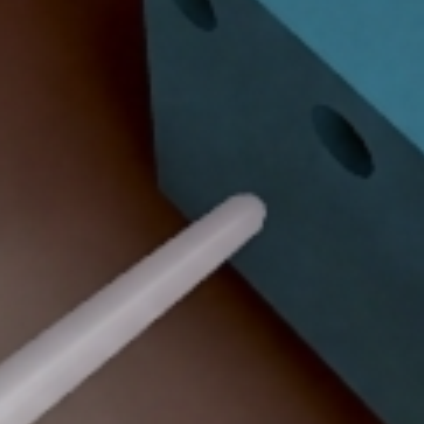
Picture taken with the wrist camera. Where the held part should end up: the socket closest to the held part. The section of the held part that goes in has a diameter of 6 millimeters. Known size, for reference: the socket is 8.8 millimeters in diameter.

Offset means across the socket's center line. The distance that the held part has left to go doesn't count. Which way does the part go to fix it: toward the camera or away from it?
Toward the camera, 8.0 mm.
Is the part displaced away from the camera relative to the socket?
Yes
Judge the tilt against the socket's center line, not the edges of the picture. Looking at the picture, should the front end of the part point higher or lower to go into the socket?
lower
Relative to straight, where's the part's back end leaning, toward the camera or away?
It's leaning toward the camera.
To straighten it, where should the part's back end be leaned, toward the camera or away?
It should be leaned away from the camera.
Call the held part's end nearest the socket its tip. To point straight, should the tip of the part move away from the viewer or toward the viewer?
toward
